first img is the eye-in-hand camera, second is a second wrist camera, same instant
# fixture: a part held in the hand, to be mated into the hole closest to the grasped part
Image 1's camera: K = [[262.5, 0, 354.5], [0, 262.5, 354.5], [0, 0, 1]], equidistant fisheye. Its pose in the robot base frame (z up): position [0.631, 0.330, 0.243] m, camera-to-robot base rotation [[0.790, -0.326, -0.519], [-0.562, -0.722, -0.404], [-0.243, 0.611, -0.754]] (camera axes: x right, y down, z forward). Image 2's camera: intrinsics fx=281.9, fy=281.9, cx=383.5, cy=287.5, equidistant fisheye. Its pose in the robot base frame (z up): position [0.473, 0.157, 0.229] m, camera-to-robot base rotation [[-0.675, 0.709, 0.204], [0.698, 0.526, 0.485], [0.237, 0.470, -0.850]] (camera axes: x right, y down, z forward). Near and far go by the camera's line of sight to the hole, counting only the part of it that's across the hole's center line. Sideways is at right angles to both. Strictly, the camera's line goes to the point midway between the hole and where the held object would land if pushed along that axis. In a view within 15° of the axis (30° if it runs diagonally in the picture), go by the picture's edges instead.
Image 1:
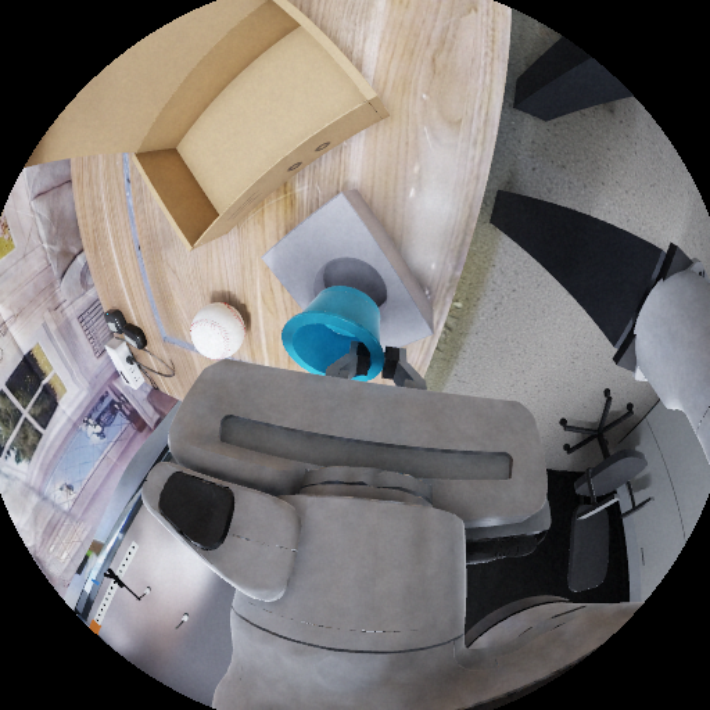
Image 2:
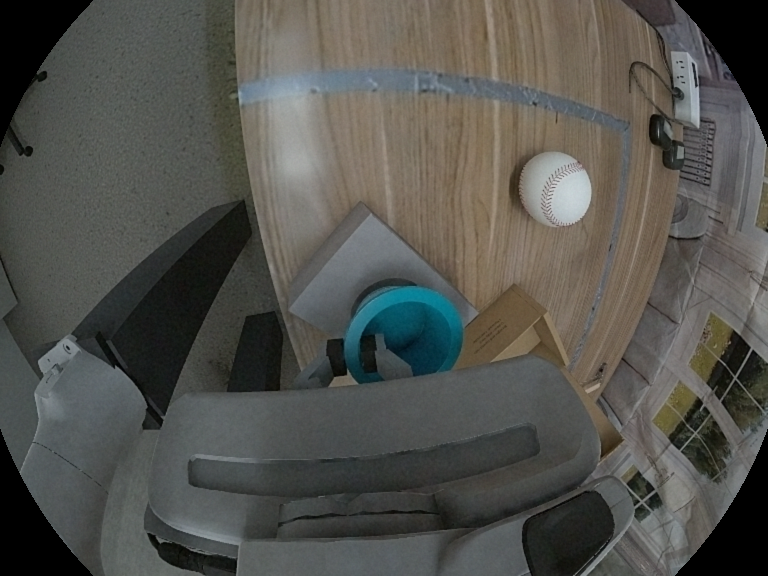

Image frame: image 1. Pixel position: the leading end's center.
(346, 312)
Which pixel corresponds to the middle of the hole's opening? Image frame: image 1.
(349, 293)
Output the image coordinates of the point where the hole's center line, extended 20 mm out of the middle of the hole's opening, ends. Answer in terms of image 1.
(342, 304)
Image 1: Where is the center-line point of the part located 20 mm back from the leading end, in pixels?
(339, 330)
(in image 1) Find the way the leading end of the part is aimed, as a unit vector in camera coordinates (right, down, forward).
[0.25, -0.77, 0.59]
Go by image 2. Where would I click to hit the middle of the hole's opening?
(390, 314)
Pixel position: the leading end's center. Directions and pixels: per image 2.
(391, 321)
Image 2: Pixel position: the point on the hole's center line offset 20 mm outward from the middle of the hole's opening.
(397, 328)
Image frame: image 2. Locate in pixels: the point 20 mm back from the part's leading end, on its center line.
(397, 332)
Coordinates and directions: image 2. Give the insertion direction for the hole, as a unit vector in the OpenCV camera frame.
[-0.24, -0.47, 0.85]
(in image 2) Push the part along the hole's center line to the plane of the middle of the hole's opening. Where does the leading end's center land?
(384, 307)
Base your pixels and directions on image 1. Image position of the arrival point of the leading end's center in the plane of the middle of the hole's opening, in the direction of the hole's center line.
(352, 302)
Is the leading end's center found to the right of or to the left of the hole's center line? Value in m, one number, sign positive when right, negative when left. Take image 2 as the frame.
-0.0018
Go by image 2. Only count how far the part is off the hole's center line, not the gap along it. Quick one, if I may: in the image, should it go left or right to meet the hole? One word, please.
right
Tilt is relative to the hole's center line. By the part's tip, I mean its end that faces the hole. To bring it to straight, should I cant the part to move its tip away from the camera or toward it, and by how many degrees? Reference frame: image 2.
Tip toward the camera, 13°
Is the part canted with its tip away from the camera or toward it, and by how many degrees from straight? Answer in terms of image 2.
Tip away from the camera, 13°
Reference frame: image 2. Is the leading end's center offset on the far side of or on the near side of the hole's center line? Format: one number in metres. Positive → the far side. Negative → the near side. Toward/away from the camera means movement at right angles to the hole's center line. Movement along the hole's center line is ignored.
-0.0082
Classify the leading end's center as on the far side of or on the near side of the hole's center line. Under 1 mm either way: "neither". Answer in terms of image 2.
near side
